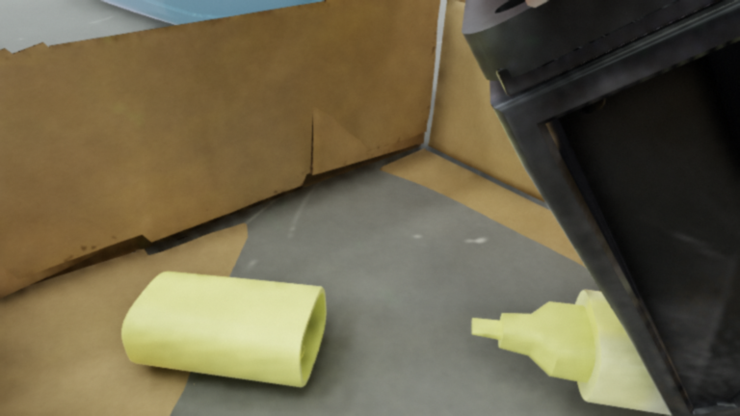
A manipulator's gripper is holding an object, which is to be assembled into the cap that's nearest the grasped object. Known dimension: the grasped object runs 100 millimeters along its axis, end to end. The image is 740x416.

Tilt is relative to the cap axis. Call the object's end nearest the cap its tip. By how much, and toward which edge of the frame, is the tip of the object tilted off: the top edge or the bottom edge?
2° toward the top edge
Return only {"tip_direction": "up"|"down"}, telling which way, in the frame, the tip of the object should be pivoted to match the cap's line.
{"tip_direction": "down"}
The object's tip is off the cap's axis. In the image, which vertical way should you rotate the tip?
Down
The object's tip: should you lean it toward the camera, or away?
away
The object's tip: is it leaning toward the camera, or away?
toward
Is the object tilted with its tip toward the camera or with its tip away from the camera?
It's tilted 3° with its tip toward the camera.
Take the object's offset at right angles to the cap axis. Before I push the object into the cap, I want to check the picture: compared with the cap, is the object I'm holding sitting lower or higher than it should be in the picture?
higher
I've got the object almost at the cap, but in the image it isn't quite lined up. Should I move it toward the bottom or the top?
bottom
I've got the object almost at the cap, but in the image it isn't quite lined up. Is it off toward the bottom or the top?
top
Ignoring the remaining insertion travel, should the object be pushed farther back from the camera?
Yes.
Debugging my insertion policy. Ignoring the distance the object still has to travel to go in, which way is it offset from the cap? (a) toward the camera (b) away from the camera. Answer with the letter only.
a
